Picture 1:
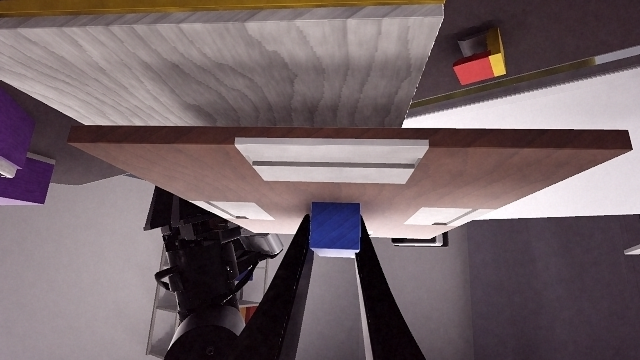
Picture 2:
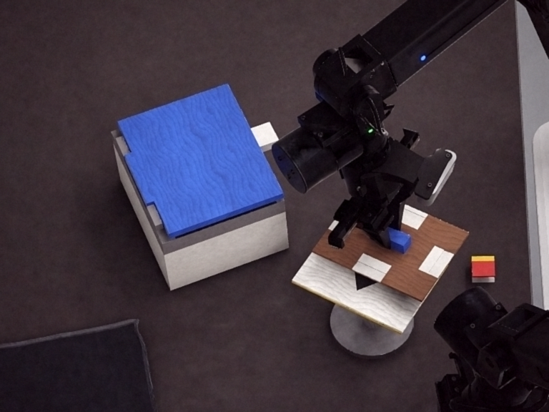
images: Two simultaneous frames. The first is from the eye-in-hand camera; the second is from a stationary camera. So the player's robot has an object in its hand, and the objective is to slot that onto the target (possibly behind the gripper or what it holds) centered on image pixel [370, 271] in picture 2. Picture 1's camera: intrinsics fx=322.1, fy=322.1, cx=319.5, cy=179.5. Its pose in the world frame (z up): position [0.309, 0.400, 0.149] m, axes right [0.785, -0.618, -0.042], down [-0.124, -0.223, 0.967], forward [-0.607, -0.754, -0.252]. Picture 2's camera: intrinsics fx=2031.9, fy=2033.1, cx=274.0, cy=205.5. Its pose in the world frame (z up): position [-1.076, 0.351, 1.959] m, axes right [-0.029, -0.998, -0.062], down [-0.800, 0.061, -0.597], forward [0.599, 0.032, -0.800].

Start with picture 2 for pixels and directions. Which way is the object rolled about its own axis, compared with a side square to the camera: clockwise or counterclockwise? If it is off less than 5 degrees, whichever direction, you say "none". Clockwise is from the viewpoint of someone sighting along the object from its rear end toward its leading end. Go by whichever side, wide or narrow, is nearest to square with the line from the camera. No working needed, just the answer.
clockwise

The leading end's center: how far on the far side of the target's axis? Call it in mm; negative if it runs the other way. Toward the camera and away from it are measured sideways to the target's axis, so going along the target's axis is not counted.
+23.2

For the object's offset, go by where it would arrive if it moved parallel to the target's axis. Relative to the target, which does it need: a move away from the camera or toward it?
toward

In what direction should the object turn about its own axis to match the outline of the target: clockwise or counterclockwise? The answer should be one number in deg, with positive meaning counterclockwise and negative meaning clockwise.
+1

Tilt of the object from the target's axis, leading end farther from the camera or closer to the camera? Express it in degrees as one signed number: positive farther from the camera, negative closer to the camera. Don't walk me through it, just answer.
-1

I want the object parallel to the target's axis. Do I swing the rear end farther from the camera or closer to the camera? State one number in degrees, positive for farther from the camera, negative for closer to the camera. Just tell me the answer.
-1

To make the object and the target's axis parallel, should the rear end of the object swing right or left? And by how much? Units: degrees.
1 degree right
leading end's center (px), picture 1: (337, 204)
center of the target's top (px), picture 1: (257, 151)
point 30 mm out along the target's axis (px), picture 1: (250, 227)
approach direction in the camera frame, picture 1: [0.04, -0.97, 0.25]
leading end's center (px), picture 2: (390, 243)
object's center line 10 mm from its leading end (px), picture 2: (390, 238)
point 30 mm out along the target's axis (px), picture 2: (369, 255)
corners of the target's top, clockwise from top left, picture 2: (339, 212), (449, 262), (402, 332), (291, 280)
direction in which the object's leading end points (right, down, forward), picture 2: [0.09, 0.61, 0.79]
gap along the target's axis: 18.9 mm
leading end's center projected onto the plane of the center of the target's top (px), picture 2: (390, 253)
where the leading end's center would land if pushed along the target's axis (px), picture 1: (338, 159)

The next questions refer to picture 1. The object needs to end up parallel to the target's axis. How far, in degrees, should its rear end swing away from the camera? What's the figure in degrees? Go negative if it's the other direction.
+2

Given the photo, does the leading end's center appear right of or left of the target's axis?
right

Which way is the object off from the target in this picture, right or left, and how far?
Right, 33.0 mm
